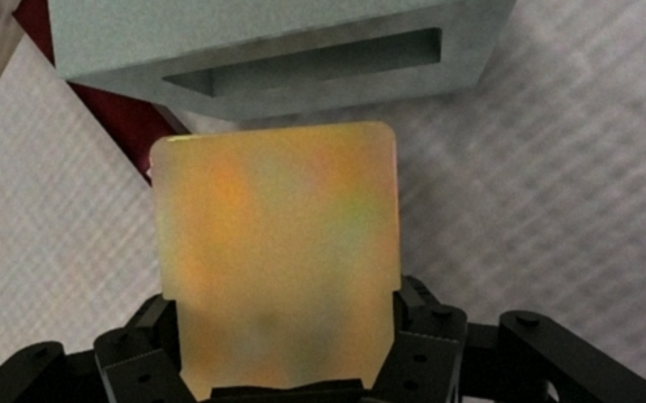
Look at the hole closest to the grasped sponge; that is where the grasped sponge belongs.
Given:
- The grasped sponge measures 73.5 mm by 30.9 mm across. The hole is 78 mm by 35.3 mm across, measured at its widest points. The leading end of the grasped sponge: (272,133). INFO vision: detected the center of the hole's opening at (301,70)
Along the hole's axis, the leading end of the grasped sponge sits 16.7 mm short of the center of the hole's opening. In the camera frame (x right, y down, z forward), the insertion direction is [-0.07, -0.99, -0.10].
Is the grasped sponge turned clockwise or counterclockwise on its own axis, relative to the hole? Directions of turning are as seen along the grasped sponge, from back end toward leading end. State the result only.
Clockwise
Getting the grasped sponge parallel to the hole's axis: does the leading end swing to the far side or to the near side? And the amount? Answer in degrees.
Far side, 1°
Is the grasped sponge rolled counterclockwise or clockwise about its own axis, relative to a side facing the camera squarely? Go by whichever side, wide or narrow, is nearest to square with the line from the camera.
Counterclockwise
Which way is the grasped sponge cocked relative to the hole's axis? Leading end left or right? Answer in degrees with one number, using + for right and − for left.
0
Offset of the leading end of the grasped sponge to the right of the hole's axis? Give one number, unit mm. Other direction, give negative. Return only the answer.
-10.5
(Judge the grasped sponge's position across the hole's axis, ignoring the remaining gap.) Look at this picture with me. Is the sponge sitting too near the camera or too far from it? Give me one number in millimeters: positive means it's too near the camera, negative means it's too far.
-9.1 mm
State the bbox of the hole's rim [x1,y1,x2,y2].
[156, 25, 442, 97]
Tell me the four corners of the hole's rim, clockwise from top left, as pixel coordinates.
(156,77), (442,25), (440,62), (213,97)
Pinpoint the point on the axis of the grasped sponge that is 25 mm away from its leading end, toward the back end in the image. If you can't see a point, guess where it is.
(277,209)
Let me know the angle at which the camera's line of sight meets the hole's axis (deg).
76°
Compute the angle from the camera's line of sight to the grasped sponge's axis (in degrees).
84°
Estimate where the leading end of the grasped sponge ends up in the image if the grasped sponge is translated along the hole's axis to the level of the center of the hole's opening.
(268,80)
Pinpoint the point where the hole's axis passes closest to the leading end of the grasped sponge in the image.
(305,126)
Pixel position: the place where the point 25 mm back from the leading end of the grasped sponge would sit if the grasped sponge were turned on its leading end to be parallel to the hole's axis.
(277,209)
